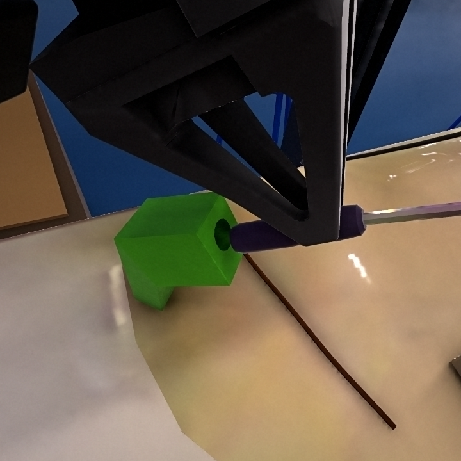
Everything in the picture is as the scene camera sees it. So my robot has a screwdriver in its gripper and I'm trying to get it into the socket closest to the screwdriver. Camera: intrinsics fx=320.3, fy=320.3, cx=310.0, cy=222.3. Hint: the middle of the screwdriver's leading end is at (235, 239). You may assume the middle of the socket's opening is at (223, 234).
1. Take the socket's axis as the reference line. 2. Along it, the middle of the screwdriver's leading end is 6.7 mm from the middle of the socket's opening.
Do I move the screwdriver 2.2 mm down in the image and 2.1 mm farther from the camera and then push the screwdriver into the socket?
No. That move goes the wrong way. Swing the screwdriver's rear end 4° down in the image and 3° farther from the camera, pivoting on its leading end. Shift the screwdriver 2.2 mm up in the image and 2.1 mm farther from the camera. Then push it straight in.
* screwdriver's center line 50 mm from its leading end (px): (348, 223)
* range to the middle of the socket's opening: 14.6 cm
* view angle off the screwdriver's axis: 58°
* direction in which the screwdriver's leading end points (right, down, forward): [-0.94, 0.14, 0.32]
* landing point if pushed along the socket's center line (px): (221, 240)
